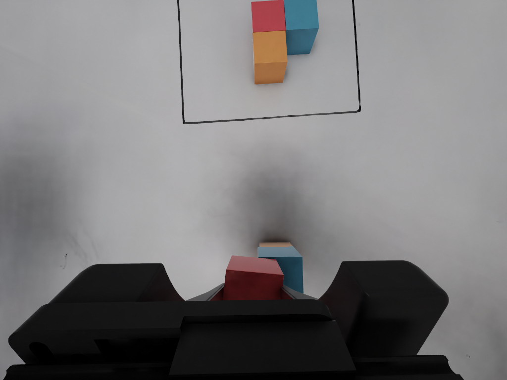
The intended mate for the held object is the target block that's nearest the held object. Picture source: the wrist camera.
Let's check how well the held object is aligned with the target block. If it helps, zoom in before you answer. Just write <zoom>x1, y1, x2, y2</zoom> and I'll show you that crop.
<zoom>180, 180, 380, 380</zoom>
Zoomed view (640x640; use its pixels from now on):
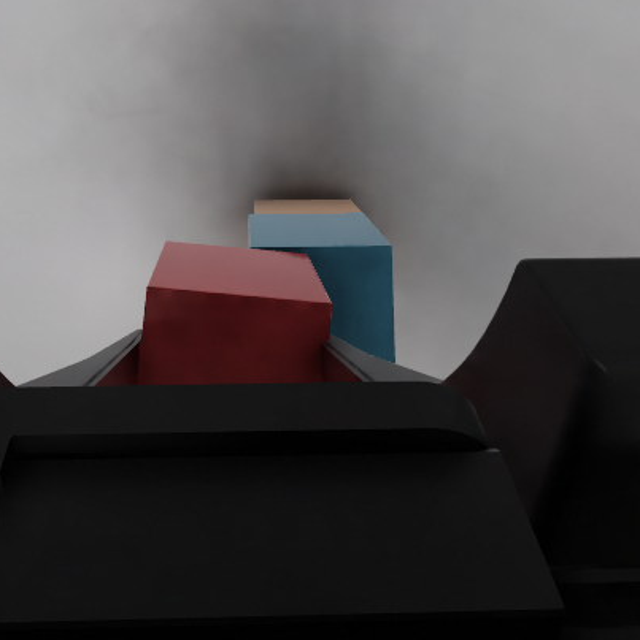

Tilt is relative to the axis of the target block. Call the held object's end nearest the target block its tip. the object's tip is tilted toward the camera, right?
no

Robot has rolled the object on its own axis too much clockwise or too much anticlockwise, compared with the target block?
clockwise

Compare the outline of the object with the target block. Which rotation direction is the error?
Clockwise

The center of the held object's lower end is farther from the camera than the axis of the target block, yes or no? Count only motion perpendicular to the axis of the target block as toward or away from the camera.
No

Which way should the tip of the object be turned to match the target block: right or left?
Right
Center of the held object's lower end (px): (229, 321)
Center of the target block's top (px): (322, 319)
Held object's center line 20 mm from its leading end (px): (230, 352)
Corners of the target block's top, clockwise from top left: (249, 246), (392, 245), (397, 393), (251, 394)
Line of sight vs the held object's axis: 20 deg
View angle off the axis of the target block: 23 deg
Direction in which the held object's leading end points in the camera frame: [-0.02, 0.10, 0.99]
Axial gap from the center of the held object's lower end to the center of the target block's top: 2 mm
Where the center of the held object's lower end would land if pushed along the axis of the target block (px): (229, 318)
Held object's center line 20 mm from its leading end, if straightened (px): (227, 355)
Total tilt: 3 deg
